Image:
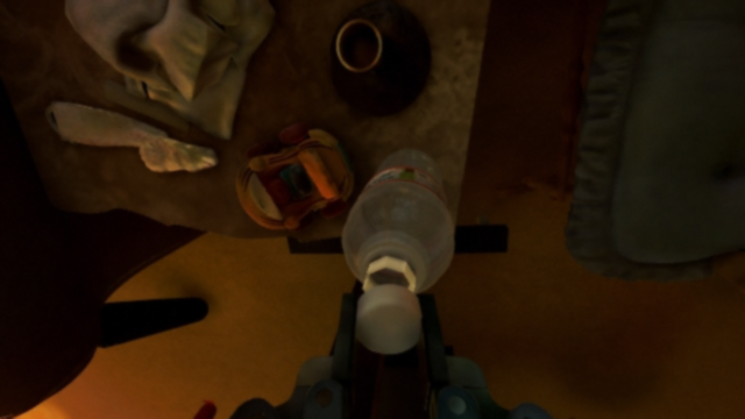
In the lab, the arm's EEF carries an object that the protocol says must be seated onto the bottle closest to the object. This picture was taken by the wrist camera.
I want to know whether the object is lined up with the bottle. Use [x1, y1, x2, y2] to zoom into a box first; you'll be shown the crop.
[320, 230, 440, 350]
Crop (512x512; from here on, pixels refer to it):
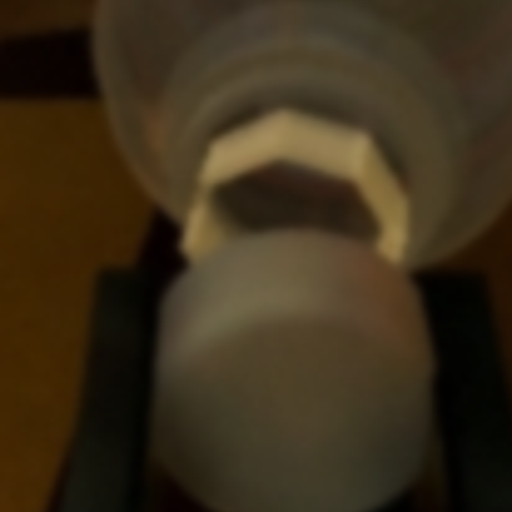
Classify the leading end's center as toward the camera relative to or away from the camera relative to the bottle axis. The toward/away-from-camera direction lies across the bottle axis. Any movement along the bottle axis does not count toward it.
Away
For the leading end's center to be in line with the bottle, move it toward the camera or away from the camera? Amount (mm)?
Toward, 8 mm
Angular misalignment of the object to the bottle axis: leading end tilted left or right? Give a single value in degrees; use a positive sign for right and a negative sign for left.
-8
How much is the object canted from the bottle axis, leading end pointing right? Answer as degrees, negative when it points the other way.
-8
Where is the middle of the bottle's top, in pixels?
(290, 244)
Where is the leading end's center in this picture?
(292, 345)
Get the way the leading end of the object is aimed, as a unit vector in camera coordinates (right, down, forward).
[0.02, -0.37, 0.93]
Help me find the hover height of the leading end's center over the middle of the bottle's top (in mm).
5 mm
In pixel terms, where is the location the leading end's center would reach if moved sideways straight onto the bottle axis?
(285, 272)
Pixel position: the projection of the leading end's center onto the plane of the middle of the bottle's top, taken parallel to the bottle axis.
(297, 315)
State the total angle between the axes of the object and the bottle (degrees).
8°
